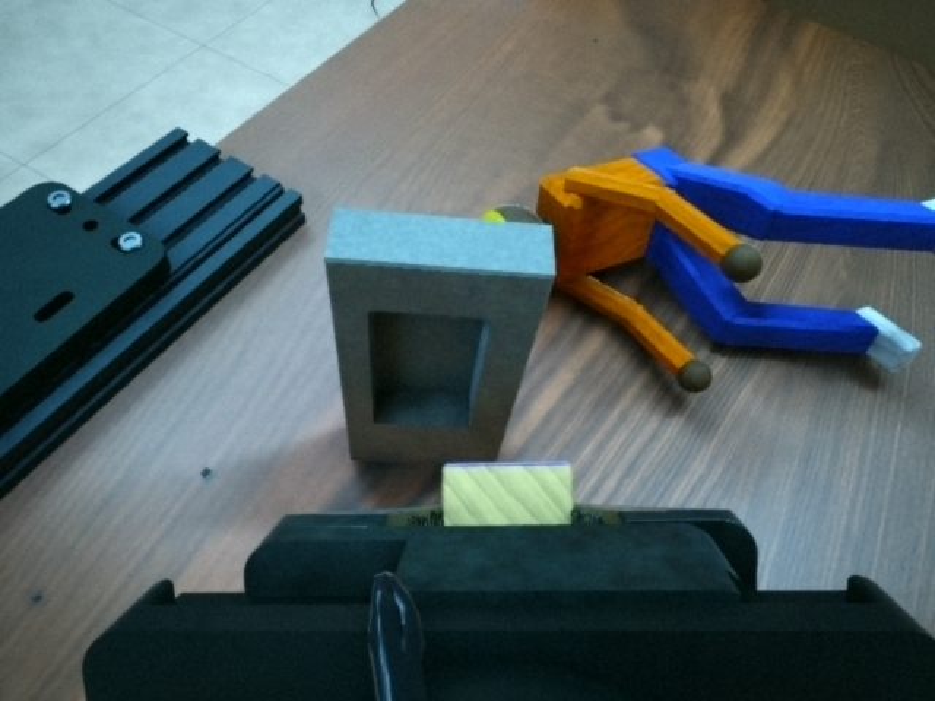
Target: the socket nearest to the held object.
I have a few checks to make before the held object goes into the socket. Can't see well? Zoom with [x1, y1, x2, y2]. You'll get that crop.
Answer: [180, 210, 660, 690]
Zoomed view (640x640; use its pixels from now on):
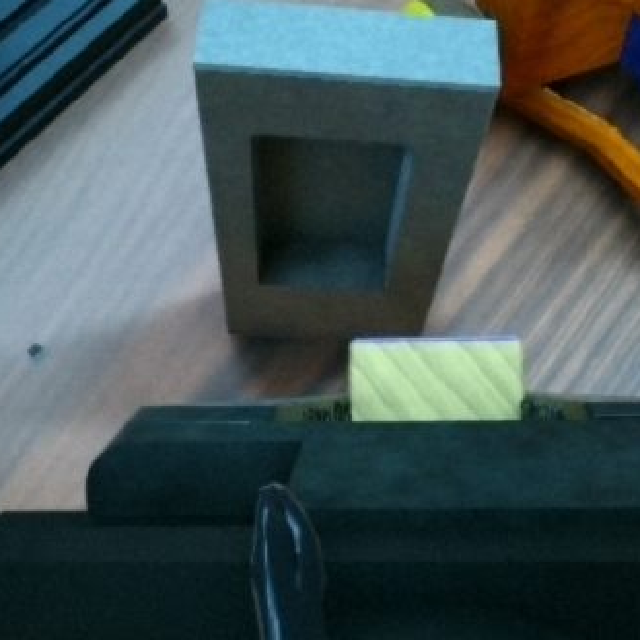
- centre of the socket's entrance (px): (326, 223)
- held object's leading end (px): (439, 376)
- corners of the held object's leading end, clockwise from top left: (349, 337), (522, 334), (506, 404), (378, 406)
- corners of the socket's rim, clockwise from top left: (249, 133), (415, 145), (384, 291), (257, 284)
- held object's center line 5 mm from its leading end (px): (439, 399)
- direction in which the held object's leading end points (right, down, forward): [0.00, -0.91, 0.42]
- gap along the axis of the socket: 33 mm
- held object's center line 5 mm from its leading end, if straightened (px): (439, 398)
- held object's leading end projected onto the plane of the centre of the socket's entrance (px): (437, 243)
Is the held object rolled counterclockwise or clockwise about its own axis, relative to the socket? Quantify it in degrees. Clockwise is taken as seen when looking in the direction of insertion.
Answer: 9.9 deg counterclockwise
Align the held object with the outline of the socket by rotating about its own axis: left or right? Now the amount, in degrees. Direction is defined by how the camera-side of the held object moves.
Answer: 9.9 deg right
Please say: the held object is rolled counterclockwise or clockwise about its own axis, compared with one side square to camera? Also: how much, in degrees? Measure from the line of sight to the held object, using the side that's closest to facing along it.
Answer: 1.1 deg counterclockwise
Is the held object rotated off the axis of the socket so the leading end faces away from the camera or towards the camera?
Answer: towards
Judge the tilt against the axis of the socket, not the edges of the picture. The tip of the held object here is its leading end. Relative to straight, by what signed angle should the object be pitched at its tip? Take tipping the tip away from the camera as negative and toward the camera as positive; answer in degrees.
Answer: -8.3°
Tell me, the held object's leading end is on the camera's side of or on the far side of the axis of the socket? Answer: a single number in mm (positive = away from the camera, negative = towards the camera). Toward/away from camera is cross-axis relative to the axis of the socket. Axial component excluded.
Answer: 8
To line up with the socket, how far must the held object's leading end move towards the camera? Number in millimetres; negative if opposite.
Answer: 8
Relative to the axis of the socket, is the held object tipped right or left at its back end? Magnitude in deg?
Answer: 1.0 deg right
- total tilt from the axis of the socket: 8.4 deg
